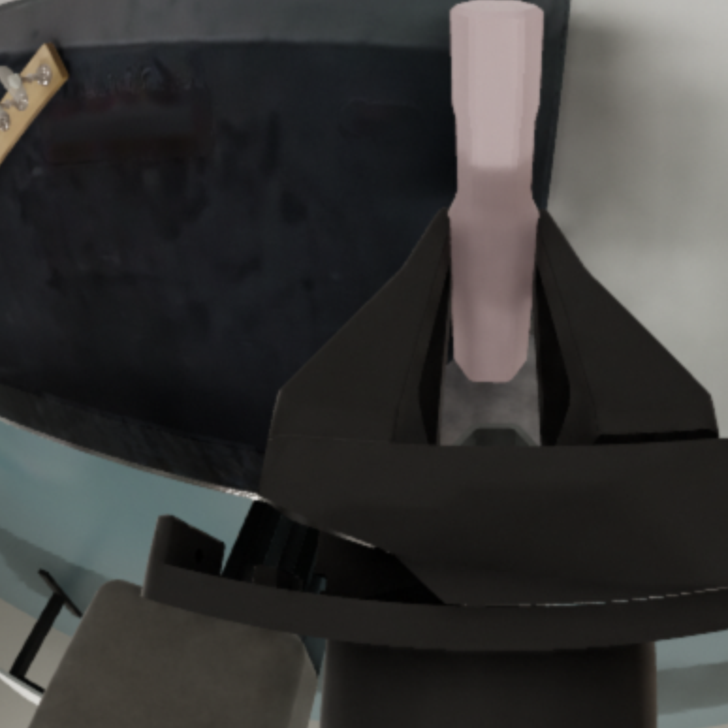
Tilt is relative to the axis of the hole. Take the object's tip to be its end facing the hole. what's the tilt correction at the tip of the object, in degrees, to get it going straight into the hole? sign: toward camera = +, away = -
+13°
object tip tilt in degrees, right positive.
-2
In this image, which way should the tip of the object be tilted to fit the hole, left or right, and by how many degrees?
Right, 2 degrees
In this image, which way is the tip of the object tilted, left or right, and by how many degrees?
Left, 2 degrees
